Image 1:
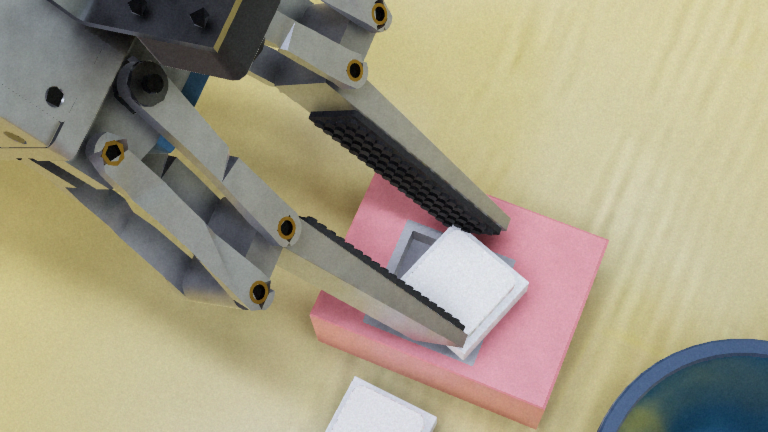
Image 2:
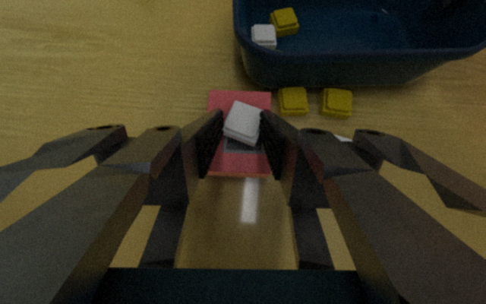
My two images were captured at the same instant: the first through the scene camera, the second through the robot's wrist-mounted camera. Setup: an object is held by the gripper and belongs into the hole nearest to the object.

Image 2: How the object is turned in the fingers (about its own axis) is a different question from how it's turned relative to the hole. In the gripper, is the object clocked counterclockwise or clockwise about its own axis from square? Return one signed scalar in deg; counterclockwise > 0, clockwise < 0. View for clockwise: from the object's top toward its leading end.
-22

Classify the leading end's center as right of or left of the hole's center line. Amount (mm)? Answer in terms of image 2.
left, 1 mm

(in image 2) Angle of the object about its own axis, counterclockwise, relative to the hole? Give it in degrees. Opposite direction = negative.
-20

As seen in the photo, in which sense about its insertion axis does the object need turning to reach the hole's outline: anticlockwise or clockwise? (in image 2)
anticlockwise

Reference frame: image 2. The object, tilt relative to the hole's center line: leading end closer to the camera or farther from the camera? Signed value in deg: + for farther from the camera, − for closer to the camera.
0

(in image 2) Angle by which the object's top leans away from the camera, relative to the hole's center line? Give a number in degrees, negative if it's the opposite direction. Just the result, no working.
0

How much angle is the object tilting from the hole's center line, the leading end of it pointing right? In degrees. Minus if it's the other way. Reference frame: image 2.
-1

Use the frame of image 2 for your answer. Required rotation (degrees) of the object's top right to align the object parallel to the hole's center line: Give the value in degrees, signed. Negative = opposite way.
-1

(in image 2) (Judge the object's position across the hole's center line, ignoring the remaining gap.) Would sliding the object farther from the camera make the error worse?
Yes
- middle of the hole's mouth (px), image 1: (439, 290)
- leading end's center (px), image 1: (459, 294)
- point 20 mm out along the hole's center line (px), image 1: (440, 271)
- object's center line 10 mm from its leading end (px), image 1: (459, 285)
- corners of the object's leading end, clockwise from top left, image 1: (454, 230), (527, 290), (463, 361), (391, 297)
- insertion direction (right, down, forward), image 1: [0.04, 0.36, 0.93]
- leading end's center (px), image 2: (244, 125)
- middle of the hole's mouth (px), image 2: (245, 133)
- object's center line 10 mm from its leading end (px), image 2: (244, 120)
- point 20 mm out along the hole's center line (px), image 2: (245, 123)
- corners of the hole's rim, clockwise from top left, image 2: (228, 116), (263, 117), (262, 150), (226, 149)
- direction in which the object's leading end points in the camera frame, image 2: [0.00, 0.27, 0.96]
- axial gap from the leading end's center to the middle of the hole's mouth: 2 mm
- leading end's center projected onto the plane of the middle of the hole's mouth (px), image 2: (244, 126)
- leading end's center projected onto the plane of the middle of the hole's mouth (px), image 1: (458, 295)
